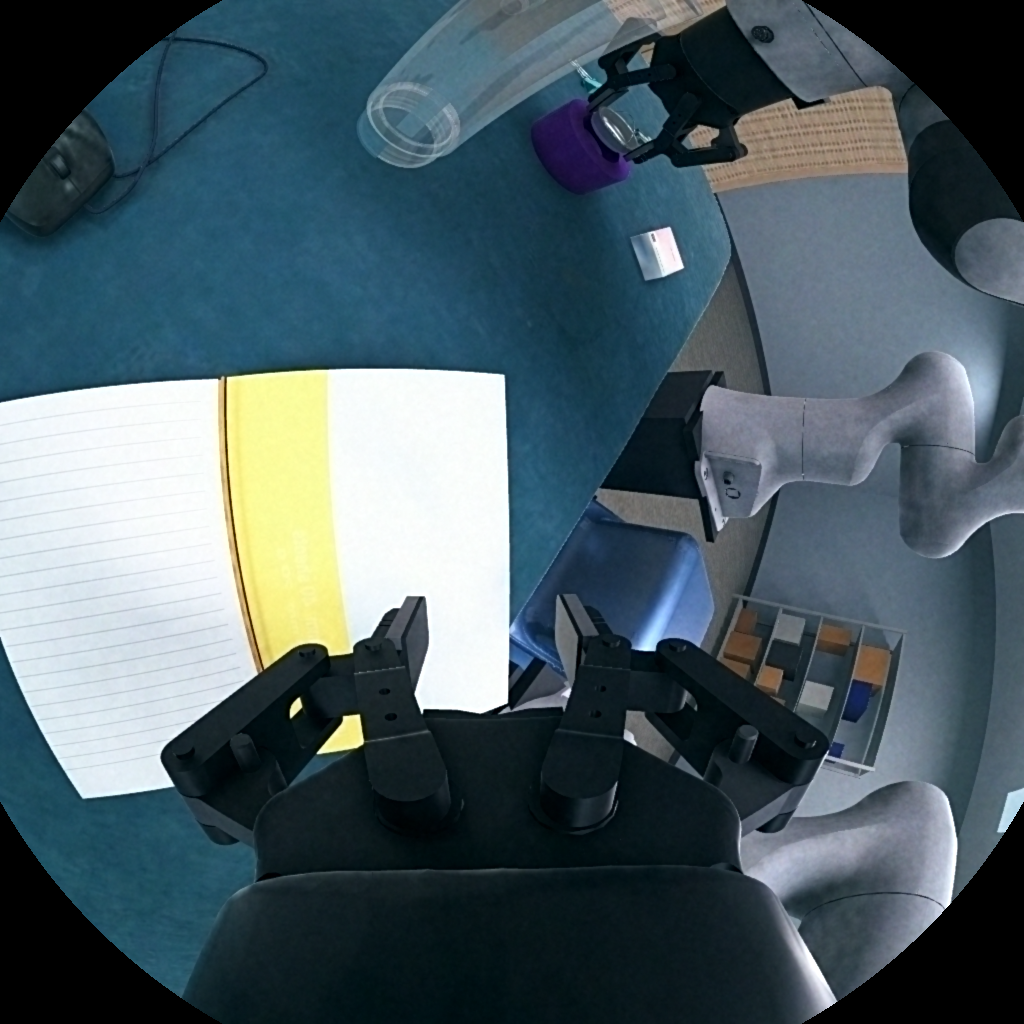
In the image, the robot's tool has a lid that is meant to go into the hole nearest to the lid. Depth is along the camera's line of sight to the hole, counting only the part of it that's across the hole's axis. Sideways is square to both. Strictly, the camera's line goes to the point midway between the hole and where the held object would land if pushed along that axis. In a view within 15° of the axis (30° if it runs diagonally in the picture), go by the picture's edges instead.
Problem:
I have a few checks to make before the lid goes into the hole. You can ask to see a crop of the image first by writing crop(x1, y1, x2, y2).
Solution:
crop(570, 100, 670, 200)
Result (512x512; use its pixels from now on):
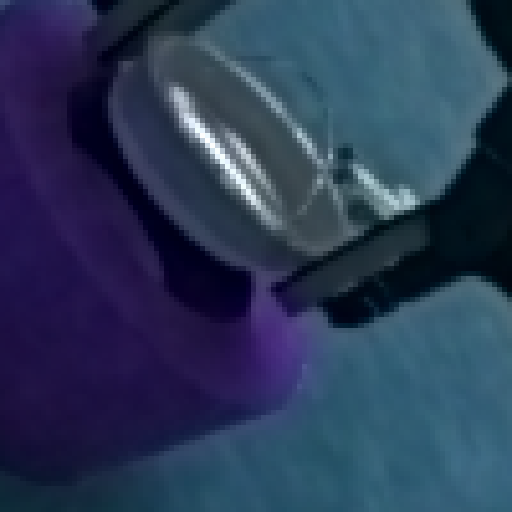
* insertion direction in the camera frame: [-0.68, -0.12, 0.72]
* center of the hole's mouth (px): (164, 196)
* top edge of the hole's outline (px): (85, 75)
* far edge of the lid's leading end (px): (225, 165)
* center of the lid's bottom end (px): (188, 181)
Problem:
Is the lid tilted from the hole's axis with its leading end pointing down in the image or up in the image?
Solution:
down
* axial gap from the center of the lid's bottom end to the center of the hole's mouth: 5.3 mm
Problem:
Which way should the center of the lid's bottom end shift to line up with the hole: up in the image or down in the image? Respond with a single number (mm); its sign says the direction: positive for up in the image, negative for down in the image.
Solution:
-1.0
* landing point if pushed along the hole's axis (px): (163, 191)
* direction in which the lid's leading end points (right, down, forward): [-0.62, -0.04, 0.79]
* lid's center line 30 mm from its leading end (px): (323, 103)
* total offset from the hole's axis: 1.3 mm
